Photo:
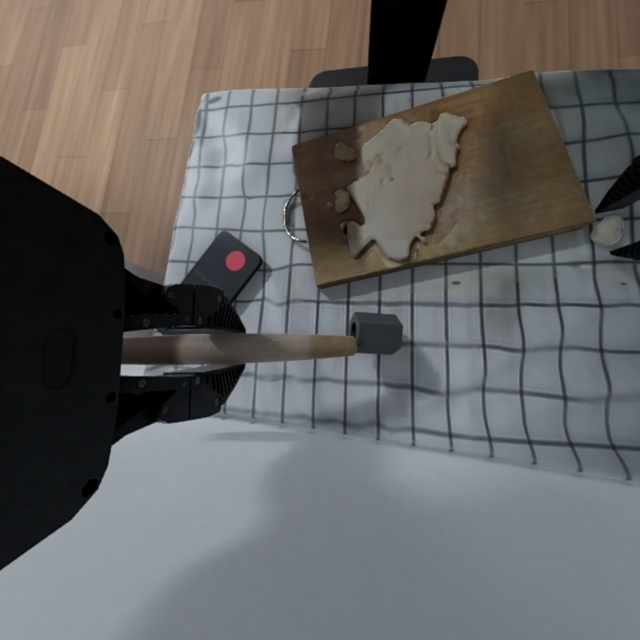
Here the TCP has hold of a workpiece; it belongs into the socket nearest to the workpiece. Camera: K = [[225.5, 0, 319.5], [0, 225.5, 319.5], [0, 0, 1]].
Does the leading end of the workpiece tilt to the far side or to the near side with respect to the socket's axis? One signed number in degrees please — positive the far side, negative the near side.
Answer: 2
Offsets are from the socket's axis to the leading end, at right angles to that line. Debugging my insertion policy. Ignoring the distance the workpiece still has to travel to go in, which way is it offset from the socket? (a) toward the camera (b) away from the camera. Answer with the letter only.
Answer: a
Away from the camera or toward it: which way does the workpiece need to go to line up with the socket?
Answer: away
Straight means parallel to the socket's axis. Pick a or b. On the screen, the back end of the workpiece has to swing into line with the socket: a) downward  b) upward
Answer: b
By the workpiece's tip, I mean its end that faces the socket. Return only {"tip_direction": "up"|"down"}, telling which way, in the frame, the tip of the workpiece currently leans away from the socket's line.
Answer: {"tip_direction": "up"}
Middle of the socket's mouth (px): (353, 332)
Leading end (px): (355, 345)
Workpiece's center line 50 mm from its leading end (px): (302, 346)
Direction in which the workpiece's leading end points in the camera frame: [0.99, 0.00, 0.15]
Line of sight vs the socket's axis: 75 deg
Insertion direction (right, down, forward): [0.99, 0.06, 0.12]
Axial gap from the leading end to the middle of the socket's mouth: 1.3 mm
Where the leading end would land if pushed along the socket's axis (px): (357, 346)
